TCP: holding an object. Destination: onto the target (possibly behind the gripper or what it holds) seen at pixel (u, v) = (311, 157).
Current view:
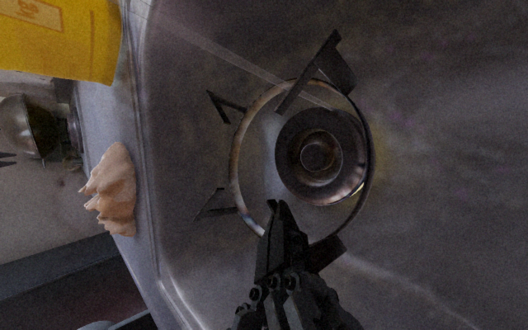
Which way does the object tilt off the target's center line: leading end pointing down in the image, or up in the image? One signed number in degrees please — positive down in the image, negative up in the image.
12
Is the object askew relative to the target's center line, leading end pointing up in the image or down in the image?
Down
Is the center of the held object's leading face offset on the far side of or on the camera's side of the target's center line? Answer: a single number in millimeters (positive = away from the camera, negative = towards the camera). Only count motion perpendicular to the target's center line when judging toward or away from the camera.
-0.3
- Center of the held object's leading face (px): [285, 162]
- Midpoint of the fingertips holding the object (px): [279, 200]
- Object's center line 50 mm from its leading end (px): [255, 157]
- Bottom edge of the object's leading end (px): [291, 244]
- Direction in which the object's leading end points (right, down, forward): [0.68, 0.09, 0.73]
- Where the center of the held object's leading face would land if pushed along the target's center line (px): [311, 157]
